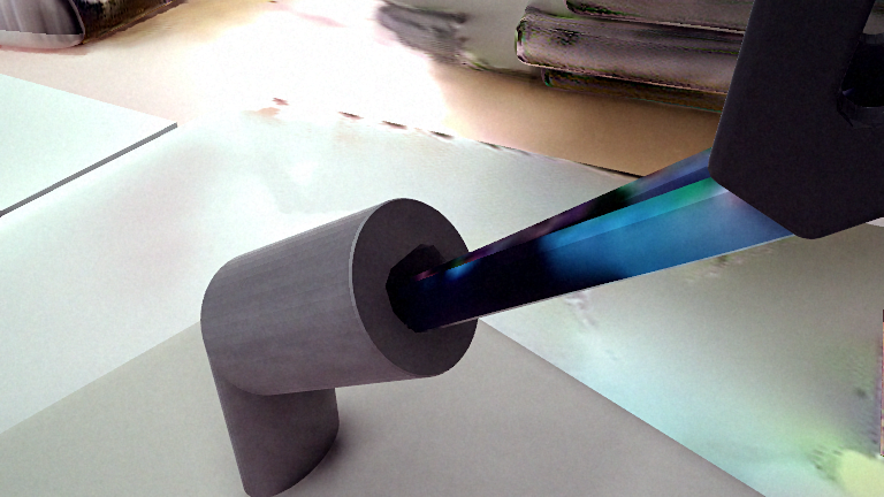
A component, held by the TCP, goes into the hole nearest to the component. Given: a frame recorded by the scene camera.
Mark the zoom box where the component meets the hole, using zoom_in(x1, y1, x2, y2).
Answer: zoom_in(200, 7, 690, 497)
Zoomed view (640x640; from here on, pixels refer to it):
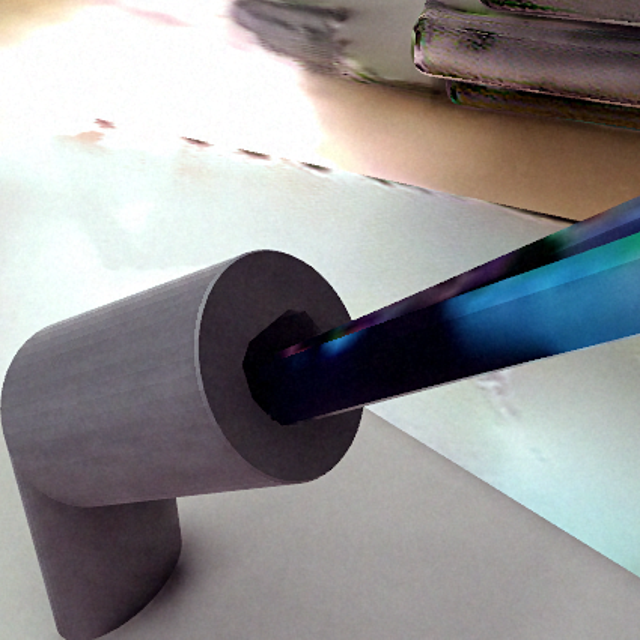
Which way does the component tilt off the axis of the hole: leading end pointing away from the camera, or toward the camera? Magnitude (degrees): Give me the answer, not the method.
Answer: Away, 2 degrees
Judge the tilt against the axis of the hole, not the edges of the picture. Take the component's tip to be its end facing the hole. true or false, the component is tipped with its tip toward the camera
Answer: false
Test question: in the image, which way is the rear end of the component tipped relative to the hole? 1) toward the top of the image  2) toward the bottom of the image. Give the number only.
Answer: 1
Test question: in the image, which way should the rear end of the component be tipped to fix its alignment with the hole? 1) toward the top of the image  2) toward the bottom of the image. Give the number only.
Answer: 2
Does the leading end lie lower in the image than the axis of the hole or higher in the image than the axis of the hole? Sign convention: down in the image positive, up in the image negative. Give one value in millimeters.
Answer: 4
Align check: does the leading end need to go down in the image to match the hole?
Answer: No
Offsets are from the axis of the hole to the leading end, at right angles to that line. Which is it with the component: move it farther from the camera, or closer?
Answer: Move it farther from the camera, 4 mm.
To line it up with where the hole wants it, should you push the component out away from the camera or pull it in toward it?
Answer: Push out
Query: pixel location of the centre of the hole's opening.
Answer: (289, 363)
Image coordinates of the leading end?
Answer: (285, 389)
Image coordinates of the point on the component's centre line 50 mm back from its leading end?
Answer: (556, 292)
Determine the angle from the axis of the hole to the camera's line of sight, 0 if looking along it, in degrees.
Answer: 46 degrees
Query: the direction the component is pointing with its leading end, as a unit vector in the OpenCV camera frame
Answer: [-0.67, 0.29, 0.68]
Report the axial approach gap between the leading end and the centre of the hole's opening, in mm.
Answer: 2 mm
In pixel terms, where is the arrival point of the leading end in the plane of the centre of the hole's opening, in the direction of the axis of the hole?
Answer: (277, 391)
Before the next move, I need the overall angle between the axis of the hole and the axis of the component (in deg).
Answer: 6 degrees
